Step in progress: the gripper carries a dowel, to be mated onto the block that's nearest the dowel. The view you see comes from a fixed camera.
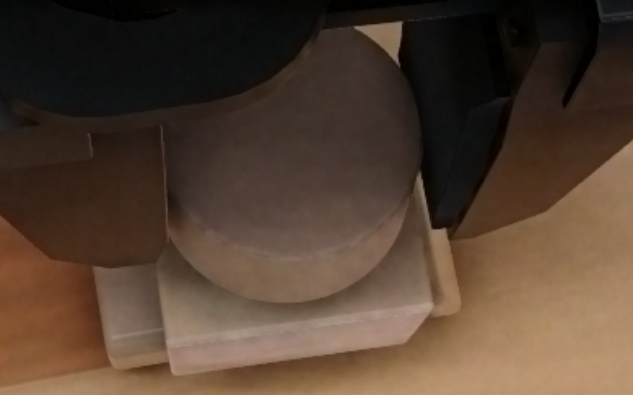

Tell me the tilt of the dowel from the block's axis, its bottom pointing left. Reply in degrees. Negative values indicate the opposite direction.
1
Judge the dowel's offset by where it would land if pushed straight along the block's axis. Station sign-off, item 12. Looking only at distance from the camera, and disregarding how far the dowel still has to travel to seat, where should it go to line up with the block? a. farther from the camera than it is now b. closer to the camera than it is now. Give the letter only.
b
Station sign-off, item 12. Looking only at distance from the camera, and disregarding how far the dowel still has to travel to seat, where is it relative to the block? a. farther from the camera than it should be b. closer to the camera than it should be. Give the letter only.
a
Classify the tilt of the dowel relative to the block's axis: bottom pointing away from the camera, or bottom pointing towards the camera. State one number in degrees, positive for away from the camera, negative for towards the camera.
-3
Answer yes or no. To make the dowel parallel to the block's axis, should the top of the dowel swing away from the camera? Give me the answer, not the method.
No
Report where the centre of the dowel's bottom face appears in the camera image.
x=282, y=184
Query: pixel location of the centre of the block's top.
x=281, y=198
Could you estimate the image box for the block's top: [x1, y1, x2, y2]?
[129, 55, 437, 349]
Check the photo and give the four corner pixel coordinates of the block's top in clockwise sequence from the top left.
x=129, y=88, x=392, y=55, x=437, y=310, x=164, y=349
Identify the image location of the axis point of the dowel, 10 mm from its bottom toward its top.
x=286, y=148
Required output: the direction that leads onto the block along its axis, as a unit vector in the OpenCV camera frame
[-0.07, 0.23, 0.97]
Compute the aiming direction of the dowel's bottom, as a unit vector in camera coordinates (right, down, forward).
[-0.09, 0.28, 0.96]
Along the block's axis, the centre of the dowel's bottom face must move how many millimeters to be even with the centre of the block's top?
3 mm
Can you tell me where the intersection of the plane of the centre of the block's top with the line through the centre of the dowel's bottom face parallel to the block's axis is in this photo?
x=282, y=193
